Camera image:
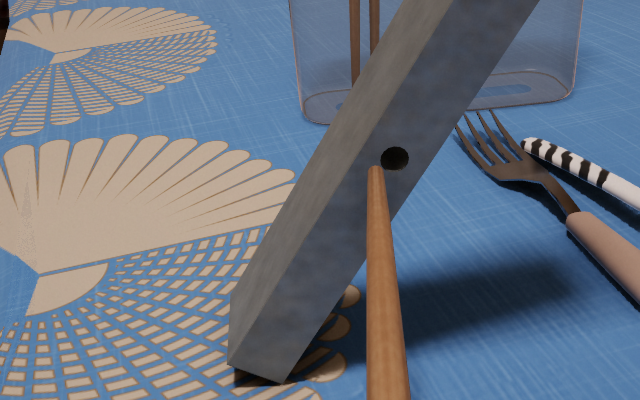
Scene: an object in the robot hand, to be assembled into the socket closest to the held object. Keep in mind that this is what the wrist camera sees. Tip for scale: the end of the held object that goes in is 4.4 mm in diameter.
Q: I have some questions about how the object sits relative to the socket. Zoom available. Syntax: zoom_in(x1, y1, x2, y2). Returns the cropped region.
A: zoom_in(300, 110, 440, 250)
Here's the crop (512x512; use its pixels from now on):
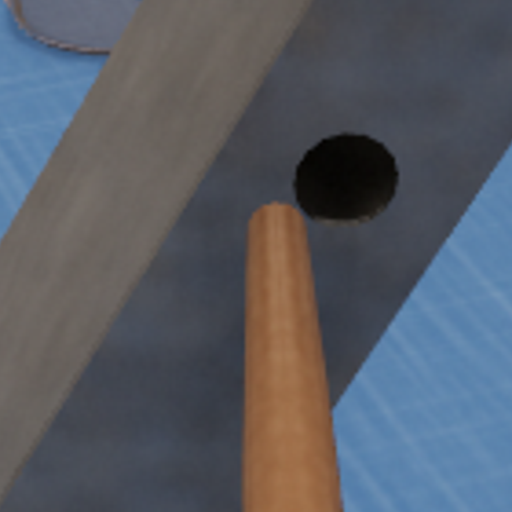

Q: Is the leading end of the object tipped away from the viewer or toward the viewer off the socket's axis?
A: away

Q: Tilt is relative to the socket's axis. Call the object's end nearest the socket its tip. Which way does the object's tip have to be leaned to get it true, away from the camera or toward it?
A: Toward

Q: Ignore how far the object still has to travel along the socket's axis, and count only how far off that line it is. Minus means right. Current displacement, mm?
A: 5.0 mm

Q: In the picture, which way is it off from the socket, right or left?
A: left

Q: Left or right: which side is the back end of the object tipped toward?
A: Left
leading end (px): (276, 224)
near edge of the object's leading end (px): (267, 198)
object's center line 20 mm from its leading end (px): (284, 356)
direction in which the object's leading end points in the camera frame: [0.05, -0.40, 0.91]
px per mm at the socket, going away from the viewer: 13.8
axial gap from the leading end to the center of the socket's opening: 0.0046 m
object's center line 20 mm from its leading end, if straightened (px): (327, 385)
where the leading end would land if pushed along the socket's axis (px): (266, 192)
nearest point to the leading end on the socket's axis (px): (358, 213)
